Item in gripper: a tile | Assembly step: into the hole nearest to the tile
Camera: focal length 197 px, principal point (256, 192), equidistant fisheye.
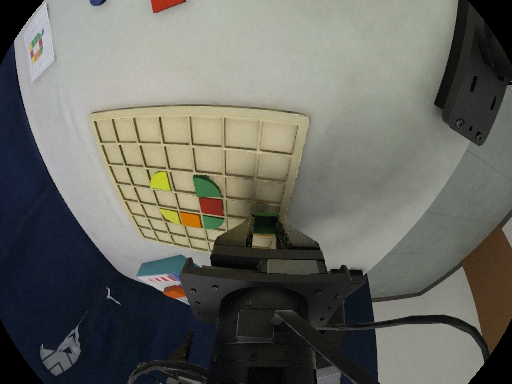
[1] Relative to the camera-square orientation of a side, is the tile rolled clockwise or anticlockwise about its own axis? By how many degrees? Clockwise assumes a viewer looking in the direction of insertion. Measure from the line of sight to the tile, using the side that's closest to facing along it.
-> Clockwise, 4°
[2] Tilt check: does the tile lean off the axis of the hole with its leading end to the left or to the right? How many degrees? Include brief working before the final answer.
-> Leading end at (264, 222)
10 mm back along its center line: (264, 228)
If it were straight, that would be at (264, 229)
The difference has a component of 0.6 px to the right
At about 1.0 px/mm, that's 0.6 / 1.0 = 0.6 mm
Its back end leans asin(0.6 / 10) = 3° that way, so its leading end points to the left
Answer: Left, 3°
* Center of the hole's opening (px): (265, 213)
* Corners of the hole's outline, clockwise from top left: (254, 203), (280, 206), (276, 223), (252, 220)
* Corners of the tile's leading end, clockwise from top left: (253, 211), (278, 213), (275, 231), (252, 229)
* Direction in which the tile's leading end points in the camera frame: [0.04, -0.57, 0.82]
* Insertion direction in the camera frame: [0.11, -0.67, 0.74]
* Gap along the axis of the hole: 11.5 mm
